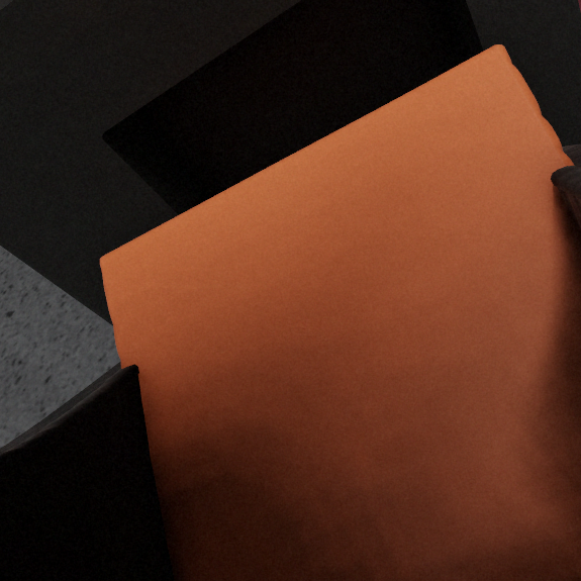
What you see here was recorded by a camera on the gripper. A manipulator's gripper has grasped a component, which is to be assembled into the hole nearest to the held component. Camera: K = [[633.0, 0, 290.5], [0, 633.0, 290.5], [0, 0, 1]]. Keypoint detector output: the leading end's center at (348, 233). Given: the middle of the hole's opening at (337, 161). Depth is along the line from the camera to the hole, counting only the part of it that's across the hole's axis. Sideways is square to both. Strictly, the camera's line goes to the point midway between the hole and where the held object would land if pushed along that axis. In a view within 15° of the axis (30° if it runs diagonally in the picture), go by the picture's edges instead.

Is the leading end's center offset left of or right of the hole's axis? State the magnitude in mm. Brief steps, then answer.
Leading end at (348, 233), hole at (337, 161)
Gap along the axis ≈ 20.8 mm
Pushed straight in, it lands at (322, 164)
Its miss has a component of 15.5 px left
Scale that way ≈ 5.09 px/mm
Offset = 15.5 / 5.09 = 3.0 mm
Answer: 3.0 mm left
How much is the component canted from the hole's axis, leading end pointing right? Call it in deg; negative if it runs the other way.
0
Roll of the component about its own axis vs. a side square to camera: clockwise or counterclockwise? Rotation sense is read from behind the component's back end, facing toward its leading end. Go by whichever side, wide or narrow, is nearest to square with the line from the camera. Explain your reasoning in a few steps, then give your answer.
Across its leading end, its midline runs from (200, 305) to (520, 149)
Square to the camera, that would run from (187, 297) to (520, 165)
So it's rolled about 10° counterclockwise
Answer: counterclockwise
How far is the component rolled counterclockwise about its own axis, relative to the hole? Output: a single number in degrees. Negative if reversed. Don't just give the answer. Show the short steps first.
Across its leading end, its midline runs from (200, 305) to (520, 149)
Matched to the hole, that would run from (201, 305) to (520, 148)
So it's rolled about 1° clockwise
Answer: -1
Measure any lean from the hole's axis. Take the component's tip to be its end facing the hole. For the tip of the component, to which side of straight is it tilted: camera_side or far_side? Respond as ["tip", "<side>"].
["tip", "camera_side"]
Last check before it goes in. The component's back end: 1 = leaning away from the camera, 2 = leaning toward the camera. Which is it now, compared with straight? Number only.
1
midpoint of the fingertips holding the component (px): (370, 294)
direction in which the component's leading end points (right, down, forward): [-0.29, -0.87, 0.38]
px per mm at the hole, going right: 5.1
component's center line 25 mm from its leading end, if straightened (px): (389, 343)
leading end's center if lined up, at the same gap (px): (365, 229)
